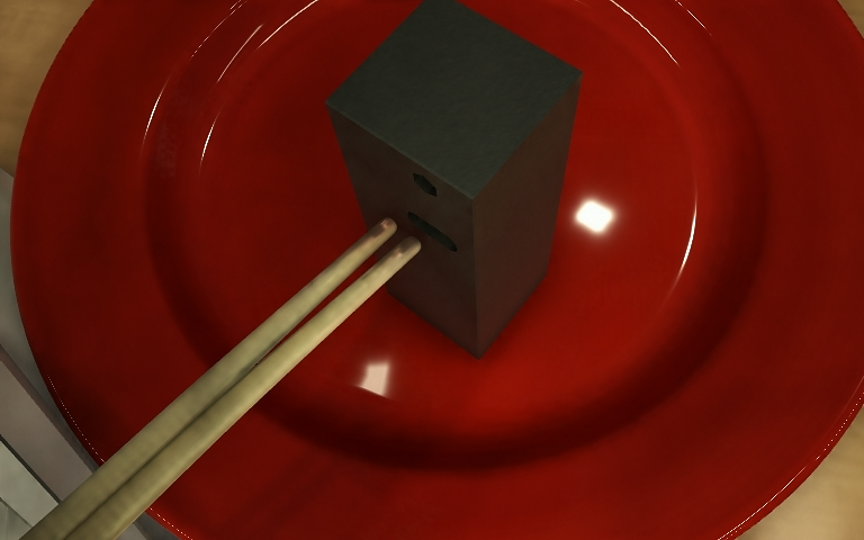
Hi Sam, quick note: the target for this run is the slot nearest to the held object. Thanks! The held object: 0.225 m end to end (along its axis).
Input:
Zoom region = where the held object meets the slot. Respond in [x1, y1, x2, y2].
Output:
[270, 160, 530, 420]
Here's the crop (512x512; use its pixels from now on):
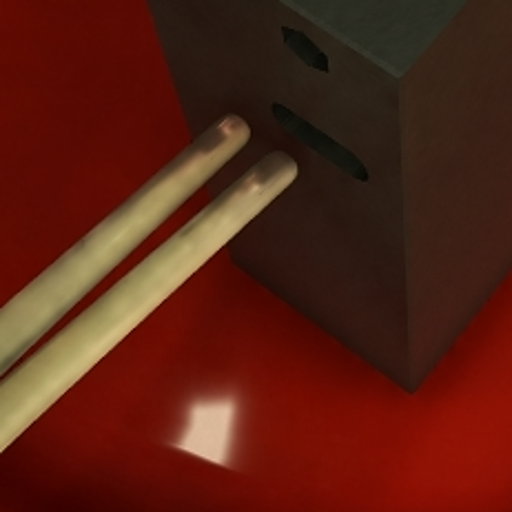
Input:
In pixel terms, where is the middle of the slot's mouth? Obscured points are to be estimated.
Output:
(319, 142)
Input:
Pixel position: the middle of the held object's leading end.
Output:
(265, 141)
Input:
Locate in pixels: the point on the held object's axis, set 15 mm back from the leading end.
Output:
(165, 231)
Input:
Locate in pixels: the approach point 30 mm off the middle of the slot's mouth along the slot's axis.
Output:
(131, 359)
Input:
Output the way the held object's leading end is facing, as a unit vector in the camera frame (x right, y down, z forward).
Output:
[0.67, -0.64, 0.39]
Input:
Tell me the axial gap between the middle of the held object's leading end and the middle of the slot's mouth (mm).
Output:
3.0
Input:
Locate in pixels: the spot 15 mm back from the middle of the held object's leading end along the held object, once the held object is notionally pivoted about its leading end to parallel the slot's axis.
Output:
(173, 245)
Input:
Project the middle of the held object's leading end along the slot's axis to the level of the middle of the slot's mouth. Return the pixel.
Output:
(283, 121)
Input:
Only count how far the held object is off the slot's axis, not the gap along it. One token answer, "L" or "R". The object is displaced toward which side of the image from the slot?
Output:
L
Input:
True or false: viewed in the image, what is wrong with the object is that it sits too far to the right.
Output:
False
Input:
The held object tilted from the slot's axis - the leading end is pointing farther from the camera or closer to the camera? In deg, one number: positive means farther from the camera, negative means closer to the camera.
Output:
7
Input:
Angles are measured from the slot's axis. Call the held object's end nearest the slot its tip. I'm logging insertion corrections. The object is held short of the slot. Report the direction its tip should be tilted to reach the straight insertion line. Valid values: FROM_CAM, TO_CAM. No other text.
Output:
TO_CAM
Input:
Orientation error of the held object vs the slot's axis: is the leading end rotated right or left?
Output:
right
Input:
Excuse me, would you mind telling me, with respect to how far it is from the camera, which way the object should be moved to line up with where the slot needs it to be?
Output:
Nearer the camera
